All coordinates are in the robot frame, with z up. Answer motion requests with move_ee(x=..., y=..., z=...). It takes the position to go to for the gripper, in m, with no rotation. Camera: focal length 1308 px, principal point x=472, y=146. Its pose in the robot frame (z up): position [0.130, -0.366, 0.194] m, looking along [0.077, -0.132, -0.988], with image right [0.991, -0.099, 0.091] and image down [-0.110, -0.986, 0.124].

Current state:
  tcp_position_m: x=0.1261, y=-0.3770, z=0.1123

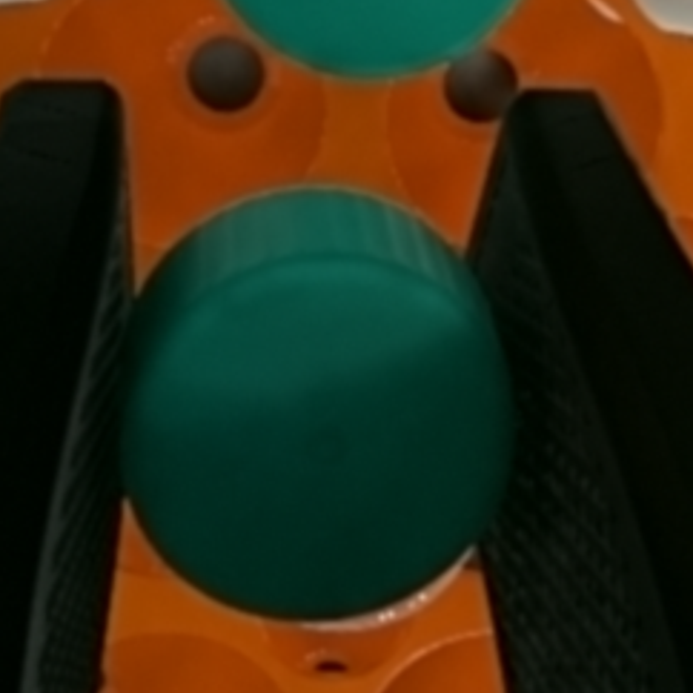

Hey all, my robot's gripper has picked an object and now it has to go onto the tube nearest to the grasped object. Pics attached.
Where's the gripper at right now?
x=0.1261, y=-0.3770, z=0.1123
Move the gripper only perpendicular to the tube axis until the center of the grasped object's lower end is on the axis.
move_ee(x=0.1271, y=-0.3860, z=0.1123)
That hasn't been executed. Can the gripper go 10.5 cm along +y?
move_ee(x=0.1261, y=-0.2720, z=0.1123)
